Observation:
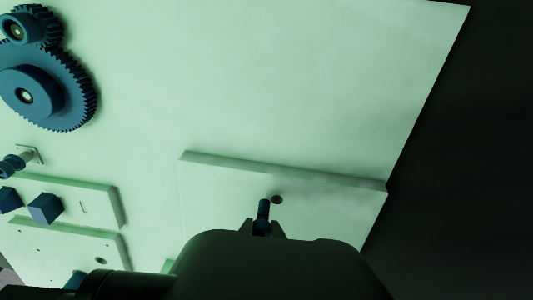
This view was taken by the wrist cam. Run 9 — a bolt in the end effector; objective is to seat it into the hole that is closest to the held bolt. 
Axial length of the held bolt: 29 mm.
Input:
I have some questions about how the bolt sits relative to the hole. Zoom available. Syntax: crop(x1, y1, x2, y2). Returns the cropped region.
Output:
crop(200, 170, 300, 270)
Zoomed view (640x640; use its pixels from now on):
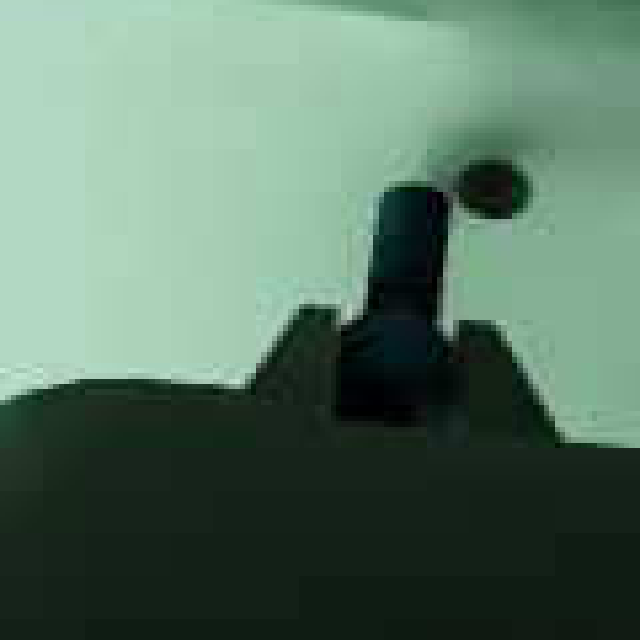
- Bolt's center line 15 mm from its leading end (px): (400, 309)
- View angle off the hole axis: 44°
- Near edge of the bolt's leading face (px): (418, 178)
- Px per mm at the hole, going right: 8.7
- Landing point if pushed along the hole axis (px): (419, 179)
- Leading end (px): (415, 204)
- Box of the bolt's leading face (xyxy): [379, 178, 451, 228]
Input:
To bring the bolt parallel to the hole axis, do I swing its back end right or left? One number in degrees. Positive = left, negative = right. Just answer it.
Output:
0
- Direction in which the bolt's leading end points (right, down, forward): [0.10, -0.58, 0.81]
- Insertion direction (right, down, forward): [0.11, -0.54, 0.83]
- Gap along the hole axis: 4.0 mm
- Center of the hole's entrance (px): (493, 191)
